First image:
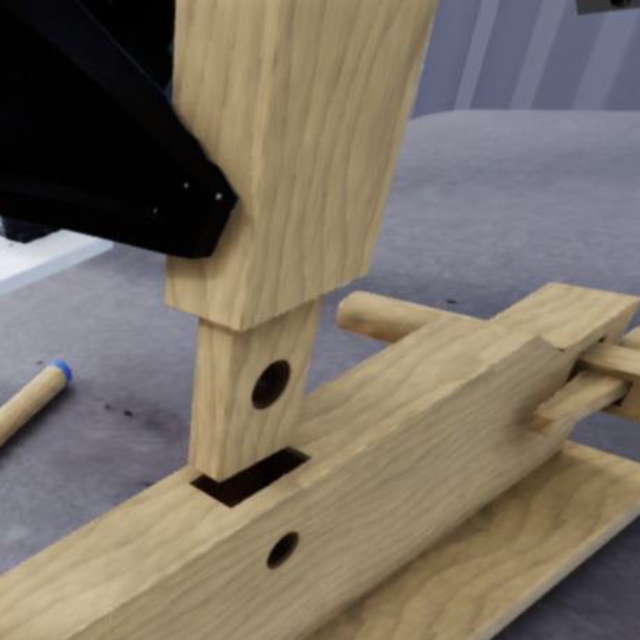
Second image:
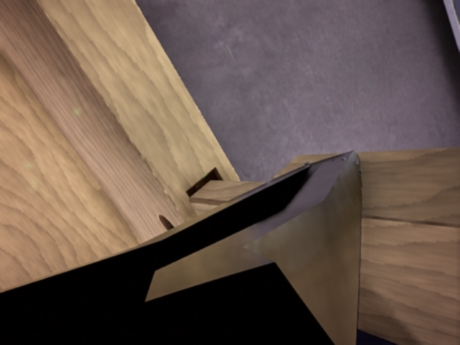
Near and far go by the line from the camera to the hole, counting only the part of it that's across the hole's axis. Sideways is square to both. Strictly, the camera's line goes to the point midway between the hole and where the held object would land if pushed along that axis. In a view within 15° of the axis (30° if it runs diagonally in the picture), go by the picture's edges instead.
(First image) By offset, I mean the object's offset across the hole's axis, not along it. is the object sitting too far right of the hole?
no

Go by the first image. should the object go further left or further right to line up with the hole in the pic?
further right

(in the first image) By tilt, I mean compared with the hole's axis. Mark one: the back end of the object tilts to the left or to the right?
right

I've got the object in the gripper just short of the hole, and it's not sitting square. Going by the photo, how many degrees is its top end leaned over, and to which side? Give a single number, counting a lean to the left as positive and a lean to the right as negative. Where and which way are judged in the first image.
-2°

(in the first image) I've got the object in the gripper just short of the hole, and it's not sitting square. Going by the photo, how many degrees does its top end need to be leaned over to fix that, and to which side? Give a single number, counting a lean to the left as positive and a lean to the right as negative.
2°

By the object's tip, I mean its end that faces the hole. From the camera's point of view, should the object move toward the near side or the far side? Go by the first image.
Toward the near side.

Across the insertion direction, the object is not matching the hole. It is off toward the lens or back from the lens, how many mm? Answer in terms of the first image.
Back from the lens, 2.0 mm.
